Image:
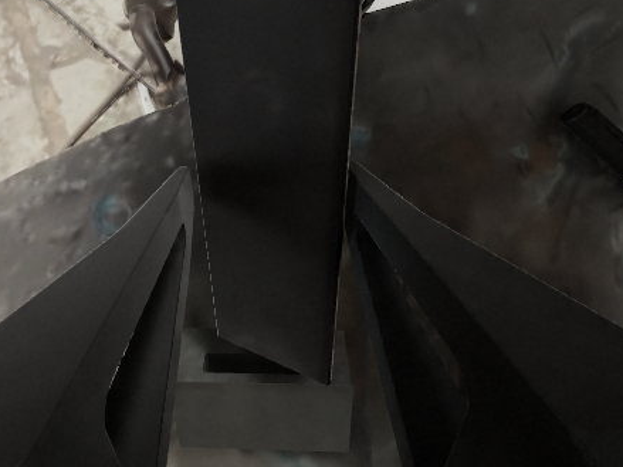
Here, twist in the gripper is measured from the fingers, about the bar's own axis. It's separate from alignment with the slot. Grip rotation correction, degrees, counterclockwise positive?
+25°
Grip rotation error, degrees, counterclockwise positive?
-25°
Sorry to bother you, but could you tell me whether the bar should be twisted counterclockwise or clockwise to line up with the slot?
Counterclockwise
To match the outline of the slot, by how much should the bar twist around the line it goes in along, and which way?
Anticlockwise, 21°.
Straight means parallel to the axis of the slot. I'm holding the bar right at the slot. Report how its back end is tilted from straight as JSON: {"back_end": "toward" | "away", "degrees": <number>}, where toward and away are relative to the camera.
{"back_end": "toward", "degrees": 6}
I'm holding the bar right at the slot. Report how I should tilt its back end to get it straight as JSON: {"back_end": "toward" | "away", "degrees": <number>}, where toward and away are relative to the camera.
{"back_end": "away", "degrees": 6}
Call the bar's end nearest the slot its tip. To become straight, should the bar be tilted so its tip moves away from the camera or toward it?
It should be tilted so its tip moves toward the camera.
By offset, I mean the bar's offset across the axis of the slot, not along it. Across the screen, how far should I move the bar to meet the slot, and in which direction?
5 mm to the left
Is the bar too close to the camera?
Yes.
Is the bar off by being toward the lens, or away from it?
Toward the lens, 12 mm.
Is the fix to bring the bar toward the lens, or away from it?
Away from the lens, 12 mm.
